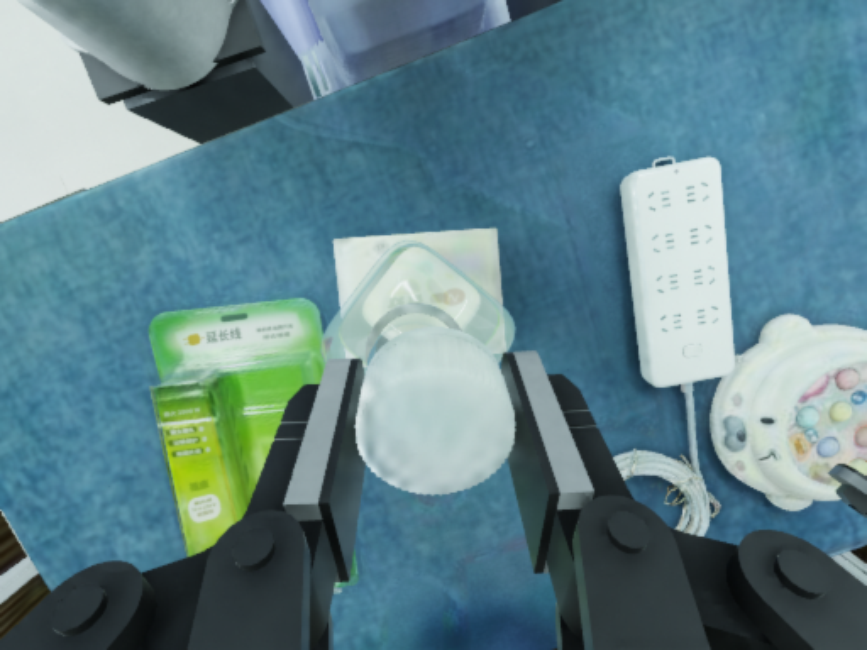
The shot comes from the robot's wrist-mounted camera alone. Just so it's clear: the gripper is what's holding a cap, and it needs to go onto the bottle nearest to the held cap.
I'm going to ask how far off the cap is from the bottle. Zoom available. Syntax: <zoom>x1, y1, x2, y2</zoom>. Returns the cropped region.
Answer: <zoom>300, 280, 550, 530</zoom>
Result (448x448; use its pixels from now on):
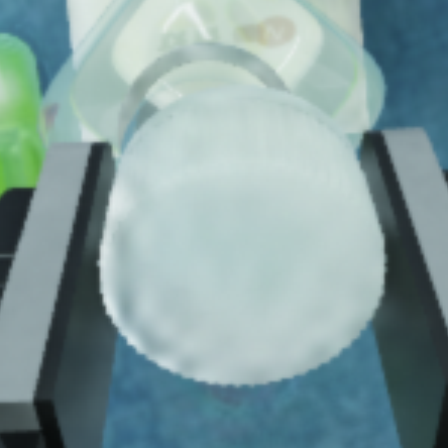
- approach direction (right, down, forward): [-0.01, -0.17, 0.98]
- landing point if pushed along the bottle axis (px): (236, 130)
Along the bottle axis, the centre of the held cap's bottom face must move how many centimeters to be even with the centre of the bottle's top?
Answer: Hard to tell from nearly end-on: about 3.20 to 4.60 cm. A side view would settle it.
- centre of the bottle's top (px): (208, 134)
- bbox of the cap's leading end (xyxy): [115, 83, 361, 291]
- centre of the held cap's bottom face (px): (238, 194)
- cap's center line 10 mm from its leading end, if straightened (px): (240, 222)
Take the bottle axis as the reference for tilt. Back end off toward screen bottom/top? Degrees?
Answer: Toward screen bottom, 16°
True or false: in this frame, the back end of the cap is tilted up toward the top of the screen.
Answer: False
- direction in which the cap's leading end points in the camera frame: [-0.03, -0.43, 0.90]
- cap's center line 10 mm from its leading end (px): (241, 242)
